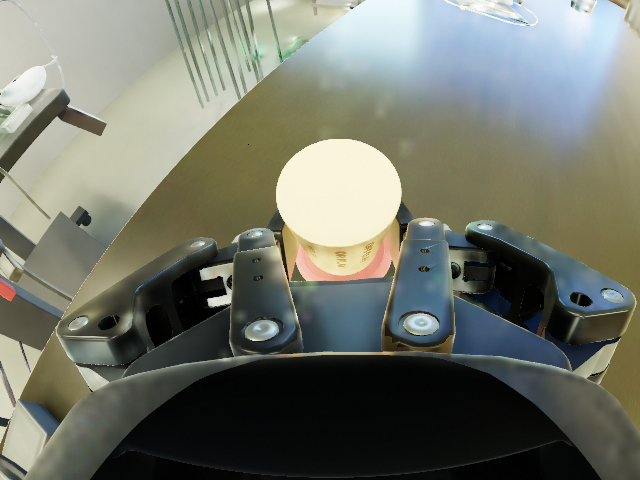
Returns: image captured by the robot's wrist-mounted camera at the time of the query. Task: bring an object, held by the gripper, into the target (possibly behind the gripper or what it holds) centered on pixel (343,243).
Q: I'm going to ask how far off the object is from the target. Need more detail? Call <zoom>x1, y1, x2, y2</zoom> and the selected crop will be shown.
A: <zoom>220, 140, 450, 370</zoom>
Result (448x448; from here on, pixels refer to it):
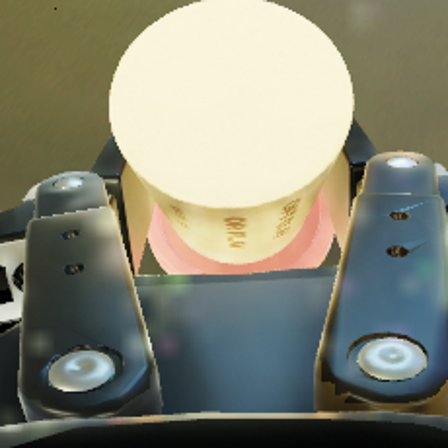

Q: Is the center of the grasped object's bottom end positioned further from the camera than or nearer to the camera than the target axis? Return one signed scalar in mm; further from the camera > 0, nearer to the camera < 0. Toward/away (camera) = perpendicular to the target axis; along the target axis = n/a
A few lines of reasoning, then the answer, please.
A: Lower end at [237, 195], target at [240, 202]
Gap along the axis ≈ 8.0 mm
Pushed straight in, it lands at [238, 210]
Its miss has a component of 8.0 px nearer to the camera
Scale that way ≈ 3.19 px/mm
Offset = 8.0 / 3.19 = 2.5 mm
Answer: -2.5

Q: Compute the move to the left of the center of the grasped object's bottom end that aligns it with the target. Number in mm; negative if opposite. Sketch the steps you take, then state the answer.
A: Lower end at [237, 195], target at [240, 202]
Gap along the axis ≈ 8.0 mm
Pushed straight in, it lands at [238, 210]
Its miss has a component of 1.8 px to the left
Scale that way ≈ 3.65 px/mm
Offset = 1.8 / 3.65 = 0.5 mm
Answer: -0.5

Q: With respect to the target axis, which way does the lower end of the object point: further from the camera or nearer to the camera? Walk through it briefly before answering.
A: If it were straight, the object would be seen about 30° from end-on
It's seen about 21° from end-on
Its top leans 30 - 21 = 9° nearer to the camera, so its lower end points further from the camera
Answer: Further
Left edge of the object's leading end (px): [166, 199]
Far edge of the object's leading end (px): [234, 131]
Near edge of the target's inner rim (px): [243, 279]
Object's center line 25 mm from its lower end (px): [234, 154]
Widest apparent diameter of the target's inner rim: 166 px
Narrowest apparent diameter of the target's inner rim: 144 px
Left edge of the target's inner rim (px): [157, 206]
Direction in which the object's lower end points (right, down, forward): [0.09, 0.37, 0.93]
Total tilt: 9°
